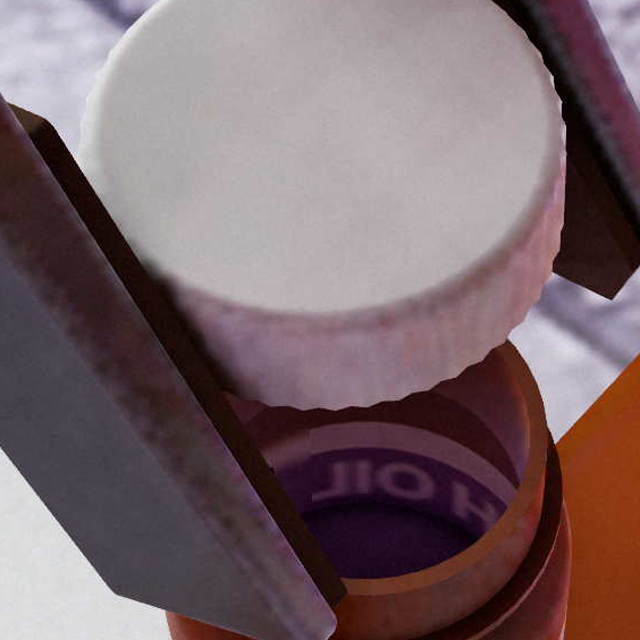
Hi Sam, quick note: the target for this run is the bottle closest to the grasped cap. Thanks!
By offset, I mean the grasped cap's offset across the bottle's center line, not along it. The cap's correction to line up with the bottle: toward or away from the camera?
Toward

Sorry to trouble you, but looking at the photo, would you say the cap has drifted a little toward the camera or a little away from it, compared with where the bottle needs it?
away

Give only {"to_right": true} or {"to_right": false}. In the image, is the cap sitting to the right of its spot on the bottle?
{"to_right": false}

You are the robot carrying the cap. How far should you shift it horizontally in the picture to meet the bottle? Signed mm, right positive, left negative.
+2.9 mm

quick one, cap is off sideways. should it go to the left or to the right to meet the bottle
to the right

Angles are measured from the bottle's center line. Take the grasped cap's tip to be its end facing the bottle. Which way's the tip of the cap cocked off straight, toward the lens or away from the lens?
Toward
